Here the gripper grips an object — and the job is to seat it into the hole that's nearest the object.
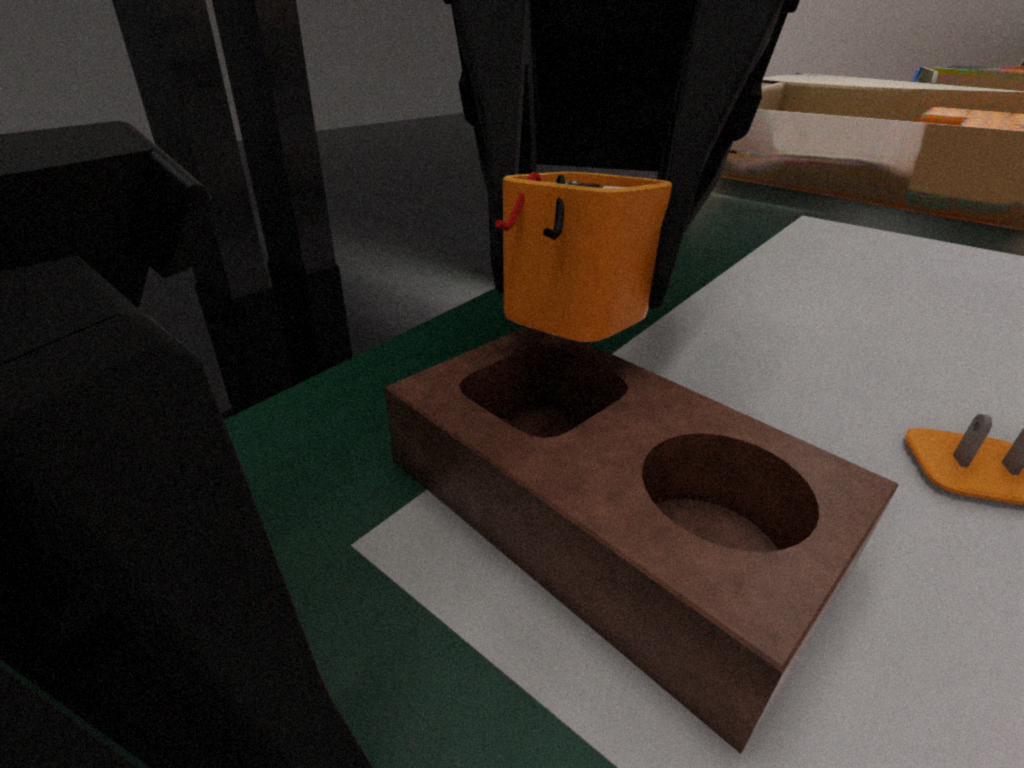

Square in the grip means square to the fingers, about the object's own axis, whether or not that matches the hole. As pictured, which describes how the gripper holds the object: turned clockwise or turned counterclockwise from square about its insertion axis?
It's held turned clockwise from square.
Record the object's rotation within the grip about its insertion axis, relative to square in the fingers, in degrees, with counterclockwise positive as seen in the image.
-29°
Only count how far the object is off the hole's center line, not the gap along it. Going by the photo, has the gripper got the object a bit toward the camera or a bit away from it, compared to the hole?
A bit away from the camera, 6.8 mm.
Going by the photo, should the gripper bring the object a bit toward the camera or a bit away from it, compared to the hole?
A bit toward the camera, 6.8 mm.
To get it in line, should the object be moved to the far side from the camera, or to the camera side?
To the camera side, 6.8 mm.
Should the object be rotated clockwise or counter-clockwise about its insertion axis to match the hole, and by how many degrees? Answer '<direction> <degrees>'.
clockwise 7
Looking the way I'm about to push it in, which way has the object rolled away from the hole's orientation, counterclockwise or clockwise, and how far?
Counterclockwise, 7°.
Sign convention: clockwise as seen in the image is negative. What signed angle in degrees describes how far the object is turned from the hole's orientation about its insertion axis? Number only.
7
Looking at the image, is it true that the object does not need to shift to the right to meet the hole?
Yes
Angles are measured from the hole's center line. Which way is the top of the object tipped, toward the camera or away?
away
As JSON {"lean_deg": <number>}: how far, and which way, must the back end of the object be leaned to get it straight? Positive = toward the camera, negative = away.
{"lean_deg": 7}
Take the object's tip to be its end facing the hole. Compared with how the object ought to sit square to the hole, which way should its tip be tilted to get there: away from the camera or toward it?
Away from the camera
